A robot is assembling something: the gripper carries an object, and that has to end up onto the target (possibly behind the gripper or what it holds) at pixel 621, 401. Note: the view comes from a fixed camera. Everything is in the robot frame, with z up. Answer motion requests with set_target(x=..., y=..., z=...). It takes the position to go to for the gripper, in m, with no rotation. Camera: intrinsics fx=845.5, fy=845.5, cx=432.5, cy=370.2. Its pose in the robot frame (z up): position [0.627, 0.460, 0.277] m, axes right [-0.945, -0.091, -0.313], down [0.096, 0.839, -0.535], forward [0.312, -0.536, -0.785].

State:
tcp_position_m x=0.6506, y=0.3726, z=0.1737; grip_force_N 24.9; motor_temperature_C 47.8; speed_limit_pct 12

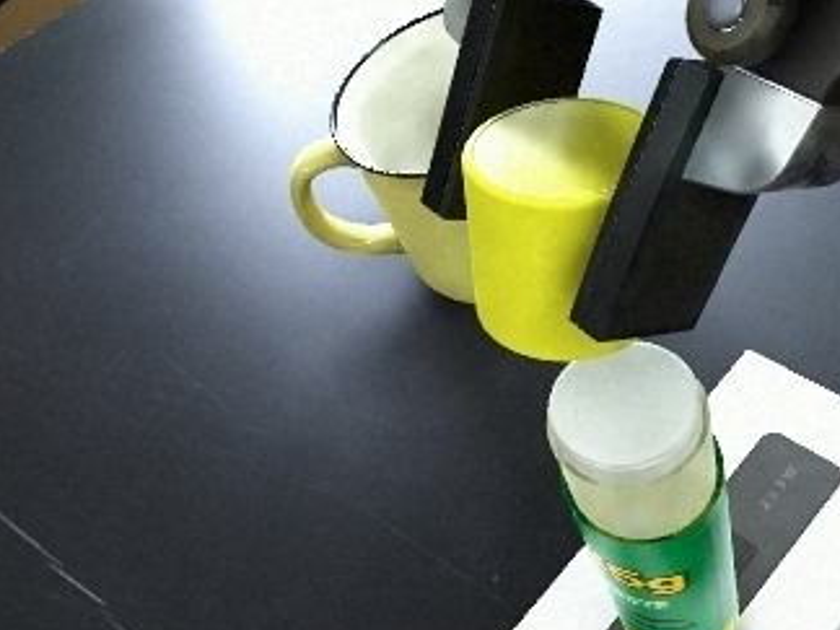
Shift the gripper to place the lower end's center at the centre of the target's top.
set_target(x=0.6431, y=0.3880, z=0.1647)

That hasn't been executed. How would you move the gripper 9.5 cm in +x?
set_target(x=0.7456, y=0.3726, z=0.1737)
